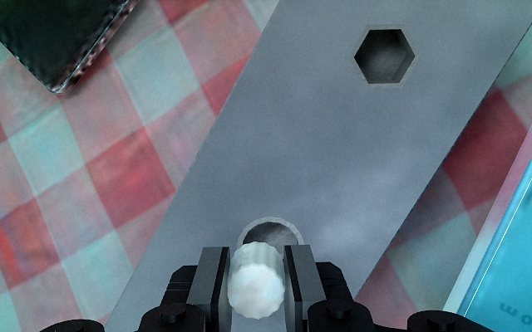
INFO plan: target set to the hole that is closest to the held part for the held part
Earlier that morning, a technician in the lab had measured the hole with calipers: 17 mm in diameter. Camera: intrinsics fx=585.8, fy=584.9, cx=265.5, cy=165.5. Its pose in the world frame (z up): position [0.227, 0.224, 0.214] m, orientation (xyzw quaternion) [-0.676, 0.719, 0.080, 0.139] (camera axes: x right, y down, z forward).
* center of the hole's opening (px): (270, 248)
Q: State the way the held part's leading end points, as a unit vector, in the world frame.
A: [0.25, 0.29, -0.92]
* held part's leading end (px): (257, 267)
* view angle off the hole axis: 22 degrees
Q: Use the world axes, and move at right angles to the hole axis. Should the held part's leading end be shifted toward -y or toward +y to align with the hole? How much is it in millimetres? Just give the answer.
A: 3.5 mm -y
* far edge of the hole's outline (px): (269, 275)
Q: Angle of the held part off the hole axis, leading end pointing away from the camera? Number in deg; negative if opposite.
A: 4
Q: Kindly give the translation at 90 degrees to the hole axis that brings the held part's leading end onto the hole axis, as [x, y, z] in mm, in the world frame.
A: [-0.5, -3.5, -1.2]
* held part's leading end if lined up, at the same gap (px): (270, 268)
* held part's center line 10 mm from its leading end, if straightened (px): (255, 282)
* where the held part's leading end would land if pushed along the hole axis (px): (258, 247)
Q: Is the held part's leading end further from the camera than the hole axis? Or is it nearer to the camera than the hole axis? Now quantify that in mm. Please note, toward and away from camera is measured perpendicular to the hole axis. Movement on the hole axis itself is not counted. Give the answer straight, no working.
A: 0.2 mm nearer
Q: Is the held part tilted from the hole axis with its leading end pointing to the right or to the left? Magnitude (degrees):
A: 0 degrees
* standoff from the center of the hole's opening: 14.3 mm
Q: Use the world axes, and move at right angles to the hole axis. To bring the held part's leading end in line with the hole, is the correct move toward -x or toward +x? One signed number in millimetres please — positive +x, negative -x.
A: -0.5
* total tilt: 4 degrees
